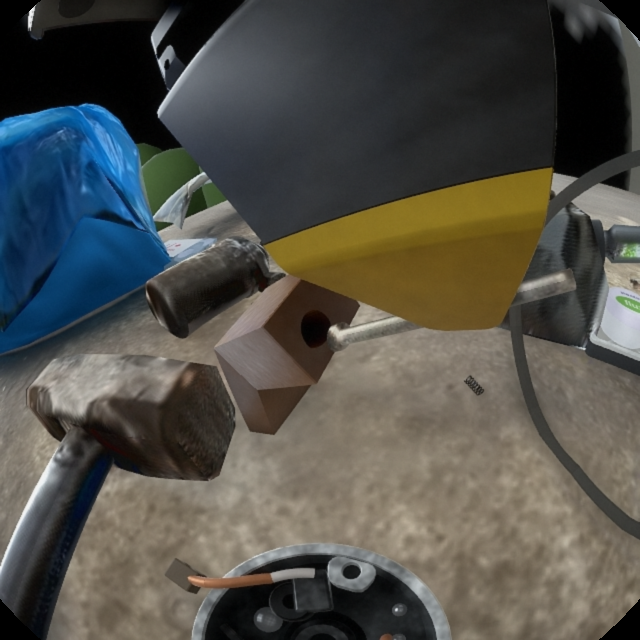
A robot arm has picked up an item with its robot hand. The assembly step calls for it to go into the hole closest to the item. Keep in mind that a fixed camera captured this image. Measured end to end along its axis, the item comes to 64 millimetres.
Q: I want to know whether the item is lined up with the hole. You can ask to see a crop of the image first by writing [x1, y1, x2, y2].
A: [250, 250, 430, 430]
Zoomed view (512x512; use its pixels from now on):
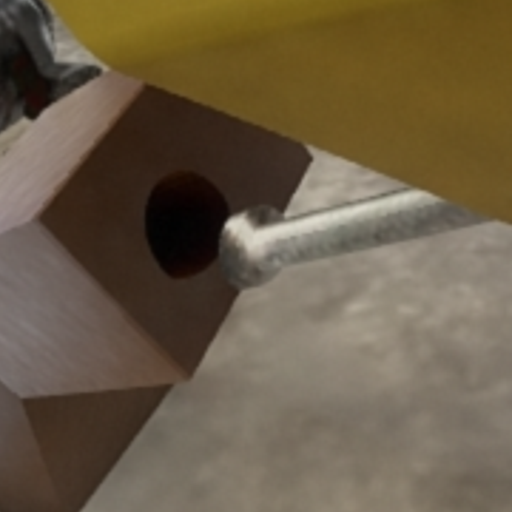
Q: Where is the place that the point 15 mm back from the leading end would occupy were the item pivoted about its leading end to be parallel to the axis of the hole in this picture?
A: (357, 215)
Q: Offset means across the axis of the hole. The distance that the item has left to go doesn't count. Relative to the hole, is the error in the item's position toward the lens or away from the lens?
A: Away from the lens
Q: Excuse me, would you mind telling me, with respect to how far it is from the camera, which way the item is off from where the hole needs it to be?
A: Too far from the camera
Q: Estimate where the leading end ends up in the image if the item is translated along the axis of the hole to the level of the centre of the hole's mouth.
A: (222, 254)
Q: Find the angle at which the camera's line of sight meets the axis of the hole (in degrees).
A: 42.8
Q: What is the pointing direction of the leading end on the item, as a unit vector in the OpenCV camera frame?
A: [-0.66, 0.20, 0.72]
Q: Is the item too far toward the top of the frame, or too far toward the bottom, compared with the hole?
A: Too far toward the bottom
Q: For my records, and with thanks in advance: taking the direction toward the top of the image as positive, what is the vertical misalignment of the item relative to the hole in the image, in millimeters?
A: -4 mm
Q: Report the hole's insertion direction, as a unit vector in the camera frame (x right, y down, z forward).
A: [-0.66, 0.24, 0.72]
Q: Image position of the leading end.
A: (243, 248)
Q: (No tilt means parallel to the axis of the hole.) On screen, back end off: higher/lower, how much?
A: Lower, 2.0°
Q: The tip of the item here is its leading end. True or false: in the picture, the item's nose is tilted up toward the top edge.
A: True
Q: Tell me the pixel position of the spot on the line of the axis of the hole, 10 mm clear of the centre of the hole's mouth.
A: (254, 199)
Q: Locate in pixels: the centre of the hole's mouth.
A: (186, 222)
